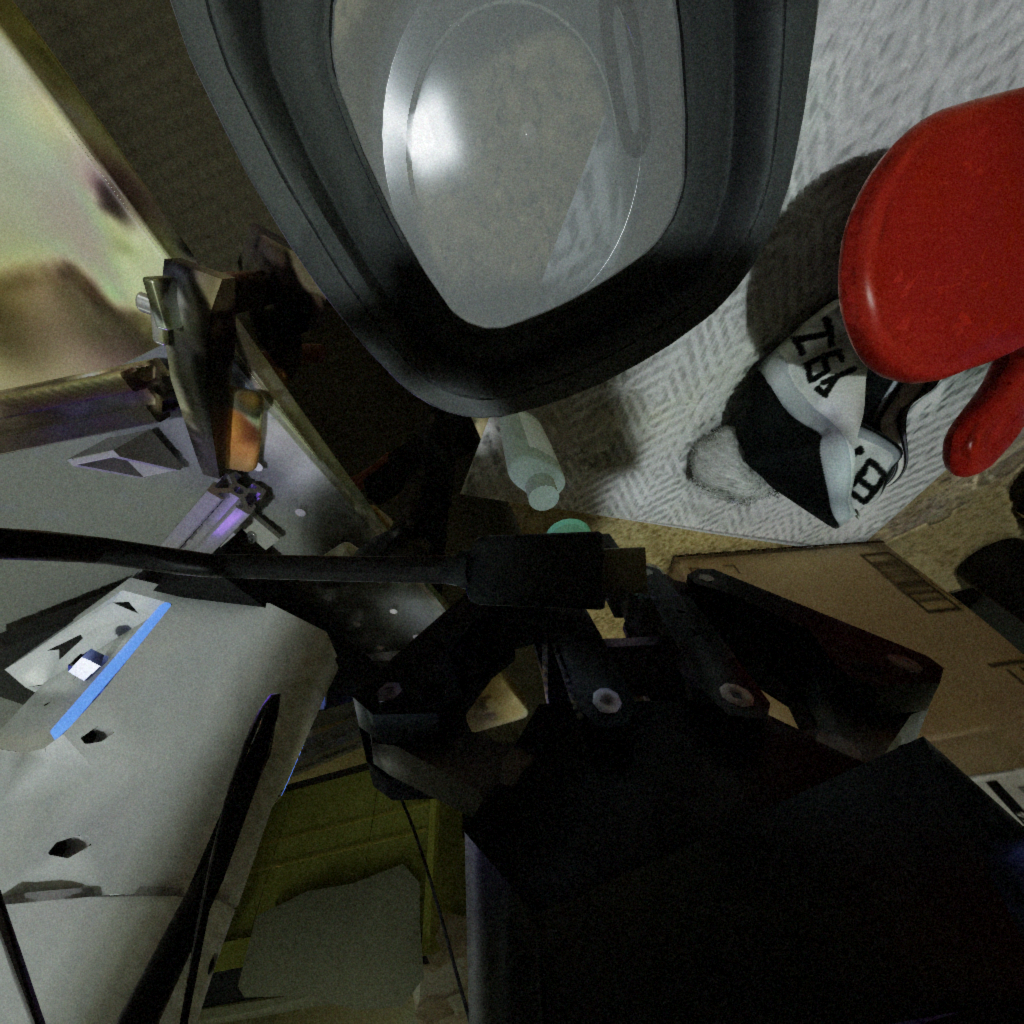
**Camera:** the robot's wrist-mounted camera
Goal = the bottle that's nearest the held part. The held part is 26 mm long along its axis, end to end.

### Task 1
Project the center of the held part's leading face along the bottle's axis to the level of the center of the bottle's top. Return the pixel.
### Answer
(554, 498)

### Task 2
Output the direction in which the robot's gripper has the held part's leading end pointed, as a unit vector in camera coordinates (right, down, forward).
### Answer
[-0.05, -0.62, 0.79]

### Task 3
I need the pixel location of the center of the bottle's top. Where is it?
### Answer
(543, 498)

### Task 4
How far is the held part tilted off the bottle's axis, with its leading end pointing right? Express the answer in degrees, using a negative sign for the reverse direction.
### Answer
3

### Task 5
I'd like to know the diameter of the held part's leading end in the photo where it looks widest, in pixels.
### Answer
46

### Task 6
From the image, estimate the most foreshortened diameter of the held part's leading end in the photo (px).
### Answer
33

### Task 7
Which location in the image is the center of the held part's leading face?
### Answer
(567, 535)

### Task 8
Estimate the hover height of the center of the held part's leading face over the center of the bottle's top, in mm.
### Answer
32

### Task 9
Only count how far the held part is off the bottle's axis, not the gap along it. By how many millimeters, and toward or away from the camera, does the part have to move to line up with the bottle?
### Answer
2 mm toward the camera.
